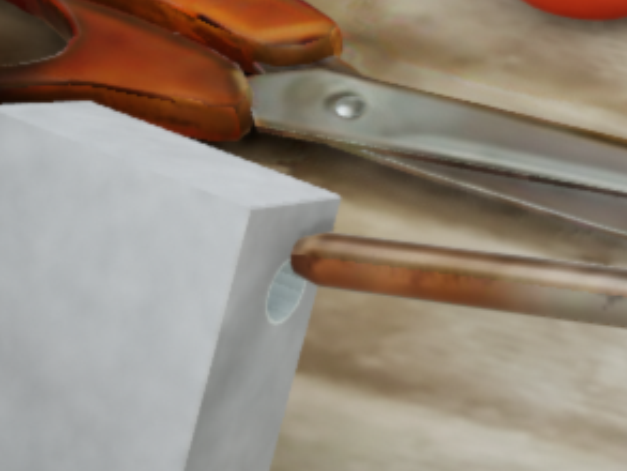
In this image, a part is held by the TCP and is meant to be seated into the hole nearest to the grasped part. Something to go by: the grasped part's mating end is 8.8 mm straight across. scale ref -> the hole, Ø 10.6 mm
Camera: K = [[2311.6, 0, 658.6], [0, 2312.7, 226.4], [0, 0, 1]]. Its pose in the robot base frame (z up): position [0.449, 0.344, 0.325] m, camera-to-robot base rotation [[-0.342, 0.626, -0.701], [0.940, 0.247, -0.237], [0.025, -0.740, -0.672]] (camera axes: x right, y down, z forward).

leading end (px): (302, 256)
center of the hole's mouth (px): (286, 290)
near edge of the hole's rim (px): (272, 284)
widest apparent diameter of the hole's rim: 67 px
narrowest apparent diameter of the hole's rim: 30 px
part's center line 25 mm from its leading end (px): (435, 274)
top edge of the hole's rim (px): (299, 258)
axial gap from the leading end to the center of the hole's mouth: 3.0 mm
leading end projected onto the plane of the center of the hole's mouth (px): (286, 250)

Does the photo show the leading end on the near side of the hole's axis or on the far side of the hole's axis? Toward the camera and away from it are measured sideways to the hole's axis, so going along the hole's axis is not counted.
near side

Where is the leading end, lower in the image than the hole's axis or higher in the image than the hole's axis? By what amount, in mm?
higher, 5.8 mm

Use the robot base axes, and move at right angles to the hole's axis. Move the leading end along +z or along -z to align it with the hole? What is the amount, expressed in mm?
-z, 7.7 mm

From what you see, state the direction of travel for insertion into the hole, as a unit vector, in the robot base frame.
[-0.12, -0.99, 0.00]

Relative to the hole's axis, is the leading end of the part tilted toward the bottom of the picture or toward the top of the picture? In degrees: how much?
down, 11 degrees

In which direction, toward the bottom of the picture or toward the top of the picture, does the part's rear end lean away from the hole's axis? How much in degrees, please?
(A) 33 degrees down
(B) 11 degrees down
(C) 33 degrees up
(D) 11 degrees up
D

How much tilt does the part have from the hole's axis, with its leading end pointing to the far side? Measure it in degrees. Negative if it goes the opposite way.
10

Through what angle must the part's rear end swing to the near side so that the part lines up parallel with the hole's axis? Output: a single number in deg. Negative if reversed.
-10

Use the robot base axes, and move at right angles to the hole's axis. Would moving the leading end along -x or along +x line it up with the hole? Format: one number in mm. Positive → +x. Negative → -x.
1.0

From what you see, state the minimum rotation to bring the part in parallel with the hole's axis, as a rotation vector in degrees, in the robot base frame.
[-15, 2, -2]

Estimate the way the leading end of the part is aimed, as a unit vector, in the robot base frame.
[-0.08, -0.96, -0.25]
